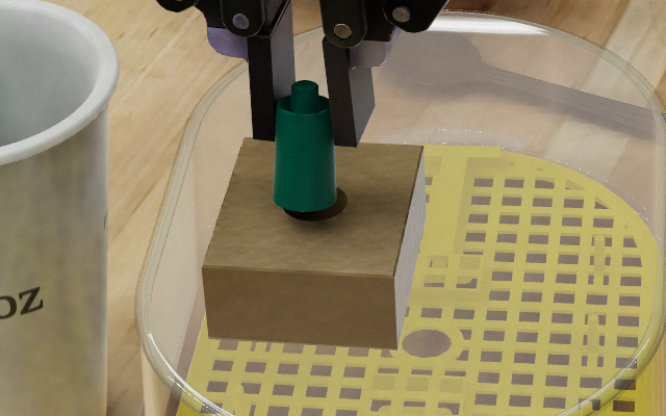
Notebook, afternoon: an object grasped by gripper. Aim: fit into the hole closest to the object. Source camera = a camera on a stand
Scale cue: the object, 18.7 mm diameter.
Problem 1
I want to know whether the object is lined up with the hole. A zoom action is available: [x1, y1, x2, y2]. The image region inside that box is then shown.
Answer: [150, 20, 440, 310]
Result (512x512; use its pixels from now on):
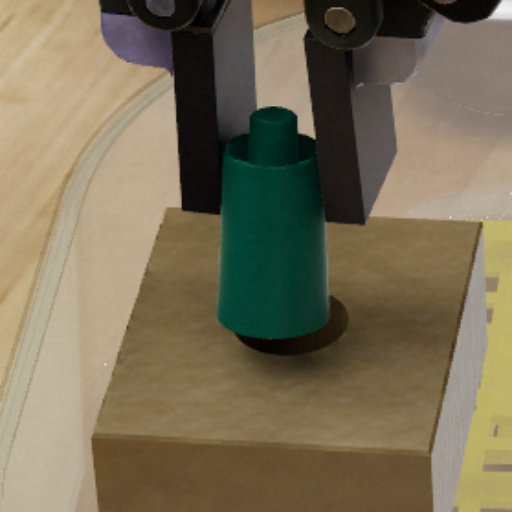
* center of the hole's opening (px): (290, 321)
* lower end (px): (273, 315)
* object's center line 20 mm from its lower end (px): (273, 205)
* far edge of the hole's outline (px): (288, 287)
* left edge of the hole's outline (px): (232, 325)
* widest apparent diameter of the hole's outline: 116 px
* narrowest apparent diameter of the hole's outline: 67 px
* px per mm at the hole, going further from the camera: 3.5
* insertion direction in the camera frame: [0.05, 0.81, 0.58]
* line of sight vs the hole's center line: 54°
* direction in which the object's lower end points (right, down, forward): [-0.01, 0.91, 0.42]
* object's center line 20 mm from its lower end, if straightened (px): (266, 216)
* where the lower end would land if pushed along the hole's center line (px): (275, 349)

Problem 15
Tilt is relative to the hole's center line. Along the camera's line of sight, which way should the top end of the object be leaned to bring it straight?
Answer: Toward the camera

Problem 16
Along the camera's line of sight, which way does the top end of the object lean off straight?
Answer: Away from the camera

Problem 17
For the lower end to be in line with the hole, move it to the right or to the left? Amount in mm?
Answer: 2.8 mm right

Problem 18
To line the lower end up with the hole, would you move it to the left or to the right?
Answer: right

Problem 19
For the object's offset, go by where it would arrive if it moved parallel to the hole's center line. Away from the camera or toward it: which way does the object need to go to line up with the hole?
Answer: away

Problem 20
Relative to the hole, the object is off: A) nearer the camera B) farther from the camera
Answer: A

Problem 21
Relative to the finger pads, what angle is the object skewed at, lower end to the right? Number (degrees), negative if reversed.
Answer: -1

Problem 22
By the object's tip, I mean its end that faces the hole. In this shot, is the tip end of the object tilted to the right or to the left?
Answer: It's tilted to the left.

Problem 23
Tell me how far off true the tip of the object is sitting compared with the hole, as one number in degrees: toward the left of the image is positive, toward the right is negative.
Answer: 4°
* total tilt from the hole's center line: 12°
